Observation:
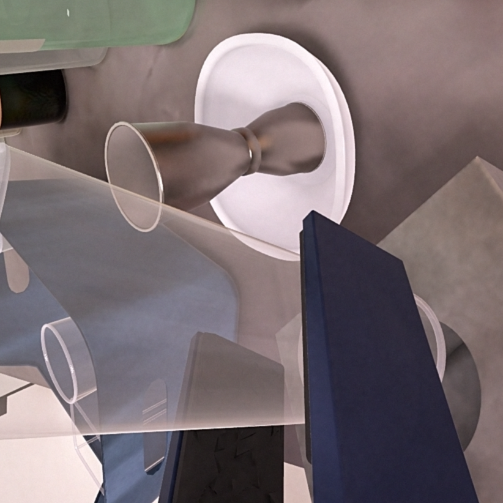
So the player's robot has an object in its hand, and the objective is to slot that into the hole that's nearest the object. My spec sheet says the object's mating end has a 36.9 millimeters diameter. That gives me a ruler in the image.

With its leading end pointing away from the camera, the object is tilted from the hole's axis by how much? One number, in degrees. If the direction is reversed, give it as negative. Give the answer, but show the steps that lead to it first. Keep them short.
Leading end at (394,353)
50 mm back along its center line: (240,328)
If it were straight, that would be at (242,323)
The difference has a component of 0.6 px away from the camera
At about 2.51 px/mm, that's 0.6 / 2.51 = 0.2 mm
Its back end leans asin(0.2 / 50) = 0° that way
Answer: 0

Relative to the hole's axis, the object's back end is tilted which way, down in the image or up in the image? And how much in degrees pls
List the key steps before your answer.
Leading end at (394,353)
50 mm back along its center line: (240,328)
If it were straight, that would be at (242,323)
The difference has a component of 5.2 px down in the image
At about 4.8 px/mm, that's 5.2 / 4.8 = 1.1 mm
Its back end leans asin(1.1 / 50) = 1° that way, so its leading end points up in the image
Answer: down, 1°

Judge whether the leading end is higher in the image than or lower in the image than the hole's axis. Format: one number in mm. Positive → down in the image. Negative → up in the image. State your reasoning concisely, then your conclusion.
Leading end at (394,353), hole at (416,390)
Gap along the axis ≈ 7.7 mm
Pushed straight in, it lands at (412,357)
Its miss has a component of 32.1 px up in the image
Scale that way ≈ 3.82 px/mm
Offset = 32.1 / 3.82 = 8.4 mm
Answer: -8.4

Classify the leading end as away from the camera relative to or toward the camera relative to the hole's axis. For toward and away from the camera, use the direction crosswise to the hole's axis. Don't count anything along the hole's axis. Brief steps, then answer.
Leading end at (394,353), hole at (416,390)
Gap along the axis ≈ 7.7 mm
Pushed straight in, it lands at (412,357)
Its miss has a component of 6.3 px away from the camera
Scale that way ≈ 2.94 px/mm
Offset = 6.3 / 2.94 = 2.1 mm
Answer: away
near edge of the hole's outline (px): (481,403)
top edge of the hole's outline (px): (422,316)
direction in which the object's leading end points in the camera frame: [0.77, 0.29, 0.57]
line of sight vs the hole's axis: 38°
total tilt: 1°
